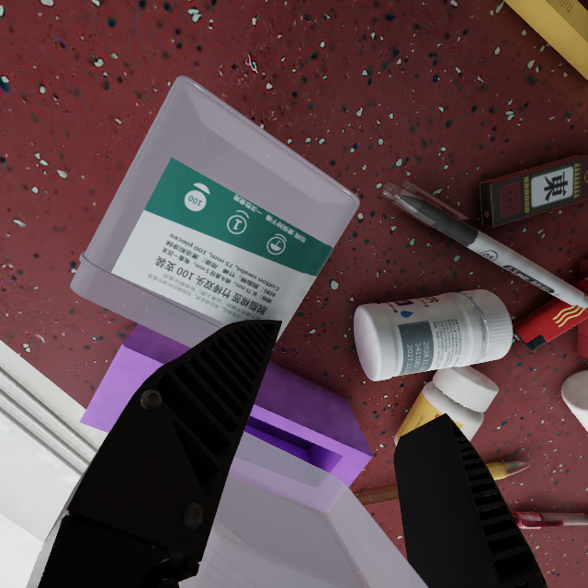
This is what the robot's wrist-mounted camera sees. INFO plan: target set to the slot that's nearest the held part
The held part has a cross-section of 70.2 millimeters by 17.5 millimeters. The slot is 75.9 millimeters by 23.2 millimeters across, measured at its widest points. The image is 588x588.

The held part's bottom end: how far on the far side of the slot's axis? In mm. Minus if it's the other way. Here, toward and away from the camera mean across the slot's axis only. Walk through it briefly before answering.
Leading end at [265, 465], slot at [265, 446]
Gap along the axis ≈ 17.4 mm
Pushed straight in, it lands at [263, 436]
Its miss has a component of 10.2 px towards the camera
Scale that way ≈ 1.73 px/mm
Offset = 10.2 / 1.73 = 5.9 mm
=> -5.9
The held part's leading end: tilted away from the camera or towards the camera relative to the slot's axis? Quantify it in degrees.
19 degrees away
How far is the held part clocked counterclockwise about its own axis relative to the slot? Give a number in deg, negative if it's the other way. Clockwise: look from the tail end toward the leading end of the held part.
-2
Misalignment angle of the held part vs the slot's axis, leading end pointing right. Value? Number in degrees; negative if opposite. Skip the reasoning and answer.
-9
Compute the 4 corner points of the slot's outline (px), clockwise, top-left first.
[204, 396], [343, 455], [317, 489], [179, 435]
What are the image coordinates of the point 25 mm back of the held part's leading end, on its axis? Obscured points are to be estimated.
[279, 499]
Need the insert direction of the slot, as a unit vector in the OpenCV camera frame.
[-0.13, -0.31, 0.94]
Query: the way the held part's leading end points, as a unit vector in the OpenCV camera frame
[-0.27, 0.02, 0.96]
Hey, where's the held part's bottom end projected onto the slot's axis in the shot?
[267, 476]
